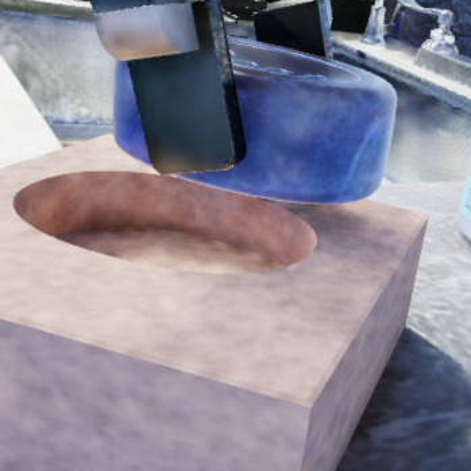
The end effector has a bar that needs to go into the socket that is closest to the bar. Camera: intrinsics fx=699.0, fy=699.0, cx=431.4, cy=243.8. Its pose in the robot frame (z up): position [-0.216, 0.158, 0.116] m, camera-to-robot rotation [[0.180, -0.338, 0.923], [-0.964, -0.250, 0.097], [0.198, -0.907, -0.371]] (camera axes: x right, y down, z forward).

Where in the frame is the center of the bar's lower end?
(250, 162)
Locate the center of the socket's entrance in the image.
(171, 216)
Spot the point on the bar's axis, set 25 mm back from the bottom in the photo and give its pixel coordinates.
(260, 73)
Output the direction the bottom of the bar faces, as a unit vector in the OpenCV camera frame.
[-0.20, 0.91, 0.37]
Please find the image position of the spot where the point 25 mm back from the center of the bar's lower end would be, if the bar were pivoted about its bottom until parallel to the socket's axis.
(260, 72)
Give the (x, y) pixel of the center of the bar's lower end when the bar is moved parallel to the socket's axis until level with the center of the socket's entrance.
(245, 207)
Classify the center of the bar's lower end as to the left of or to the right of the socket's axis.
right
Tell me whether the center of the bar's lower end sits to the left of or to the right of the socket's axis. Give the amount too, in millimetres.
right, 19.0 mm
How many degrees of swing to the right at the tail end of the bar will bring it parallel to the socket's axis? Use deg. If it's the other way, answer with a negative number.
0
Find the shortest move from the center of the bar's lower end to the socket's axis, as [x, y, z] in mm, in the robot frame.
[-18.4, 12.4, 0.0]
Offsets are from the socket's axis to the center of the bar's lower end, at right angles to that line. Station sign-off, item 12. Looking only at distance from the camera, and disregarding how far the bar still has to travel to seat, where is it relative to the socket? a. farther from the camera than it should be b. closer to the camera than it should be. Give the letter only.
a
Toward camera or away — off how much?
11.4 mm away from the camera.
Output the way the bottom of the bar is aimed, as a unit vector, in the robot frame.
[0.00, 0.01, -1.00]
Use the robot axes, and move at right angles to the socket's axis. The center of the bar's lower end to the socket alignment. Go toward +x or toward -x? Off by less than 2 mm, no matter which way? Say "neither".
-x
